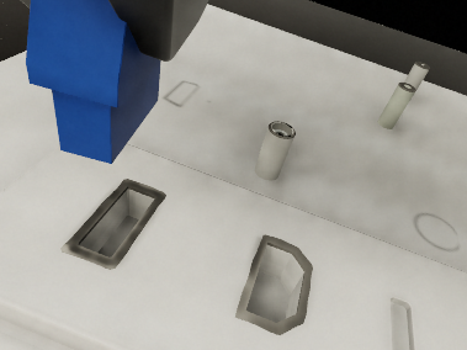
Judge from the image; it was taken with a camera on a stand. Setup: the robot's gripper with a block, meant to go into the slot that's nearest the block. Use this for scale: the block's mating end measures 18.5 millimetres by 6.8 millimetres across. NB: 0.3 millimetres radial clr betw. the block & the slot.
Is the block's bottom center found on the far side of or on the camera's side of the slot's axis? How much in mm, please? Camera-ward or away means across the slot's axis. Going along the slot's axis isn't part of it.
Camera's side, 6.7 mm
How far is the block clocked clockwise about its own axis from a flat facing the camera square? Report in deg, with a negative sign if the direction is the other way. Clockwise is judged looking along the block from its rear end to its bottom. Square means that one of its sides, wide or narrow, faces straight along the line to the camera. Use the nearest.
23.7
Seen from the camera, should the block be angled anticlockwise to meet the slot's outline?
No
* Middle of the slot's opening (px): (120, 218)
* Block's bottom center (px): (115, 121)
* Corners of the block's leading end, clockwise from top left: (118, 89), (158, 100), (111, 164), (60, 150)
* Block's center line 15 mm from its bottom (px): (113, 18)
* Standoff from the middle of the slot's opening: 29.8 mm
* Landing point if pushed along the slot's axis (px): (117, 243)
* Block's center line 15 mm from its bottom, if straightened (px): (114, 18)
